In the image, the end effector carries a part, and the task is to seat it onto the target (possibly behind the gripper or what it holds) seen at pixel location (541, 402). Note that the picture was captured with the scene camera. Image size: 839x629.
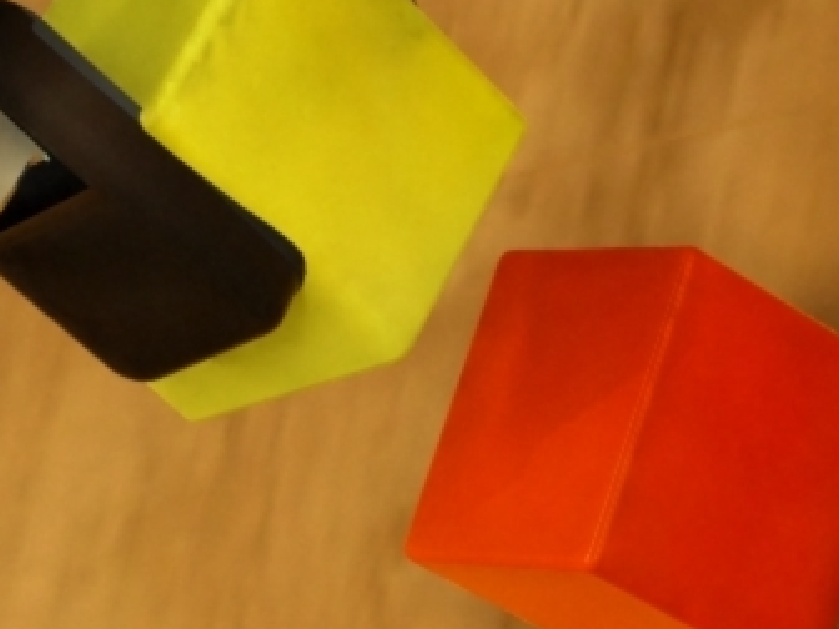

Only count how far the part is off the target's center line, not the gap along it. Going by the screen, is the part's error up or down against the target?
The error is up on the screen.

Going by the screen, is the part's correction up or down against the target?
The correction is down on the screen.

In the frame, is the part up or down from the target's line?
It's up from the line in the frame.

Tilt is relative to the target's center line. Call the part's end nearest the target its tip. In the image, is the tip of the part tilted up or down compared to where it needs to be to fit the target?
down

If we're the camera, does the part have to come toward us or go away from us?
toward us

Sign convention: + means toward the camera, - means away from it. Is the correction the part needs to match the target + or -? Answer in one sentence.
The correction is +.

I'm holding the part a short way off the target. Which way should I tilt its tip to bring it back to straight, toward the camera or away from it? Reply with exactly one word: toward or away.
away
